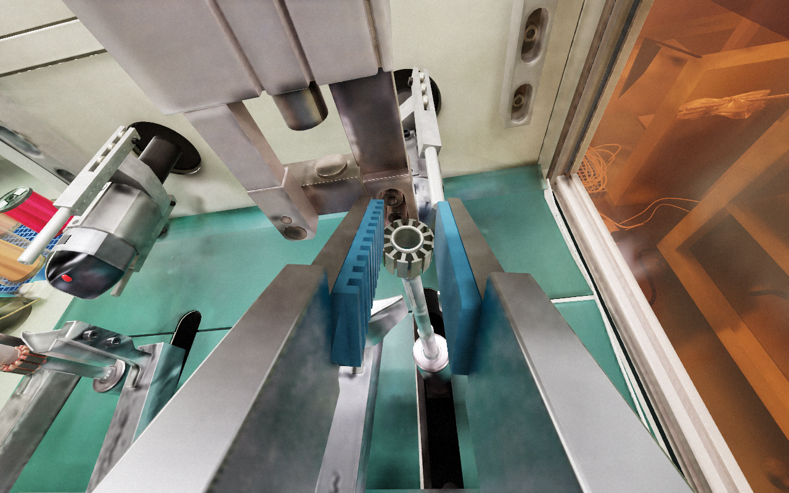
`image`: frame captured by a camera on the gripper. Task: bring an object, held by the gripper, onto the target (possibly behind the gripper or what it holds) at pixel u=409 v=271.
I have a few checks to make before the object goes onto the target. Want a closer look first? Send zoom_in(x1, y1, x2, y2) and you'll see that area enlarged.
zoom_in(360, 190, 460, 290)
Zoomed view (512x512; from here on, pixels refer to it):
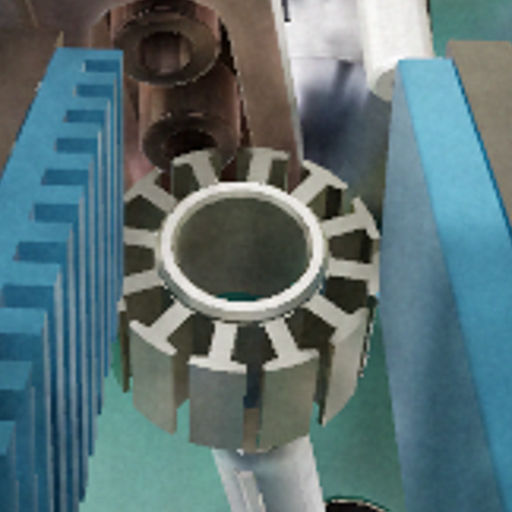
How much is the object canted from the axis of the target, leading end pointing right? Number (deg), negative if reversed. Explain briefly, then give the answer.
Leading end at [236, 344]
10 mm back along its center line: [241, 257]
If it were straight, that would be at [214, 261]
The difference has a component of 27.3 px right
At about 16.06 px/mm, that's 27.3 / 16.06 = 1.7 mm
Its rear end leans asin(1.7 / 10) = 10° that way, so its leading end points left
So: -10
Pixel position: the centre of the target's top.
[253, 416]
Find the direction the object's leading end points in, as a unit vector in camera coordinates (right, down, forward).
[0.00, 0.57, 0.82]
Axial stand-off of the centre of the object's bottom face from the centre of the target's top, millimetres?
10.8 mm
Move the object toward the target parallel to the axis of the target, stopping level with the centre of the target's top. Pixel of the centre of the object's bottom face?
[257, 420]
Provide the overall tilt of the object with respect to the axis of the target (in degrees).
10 degrees
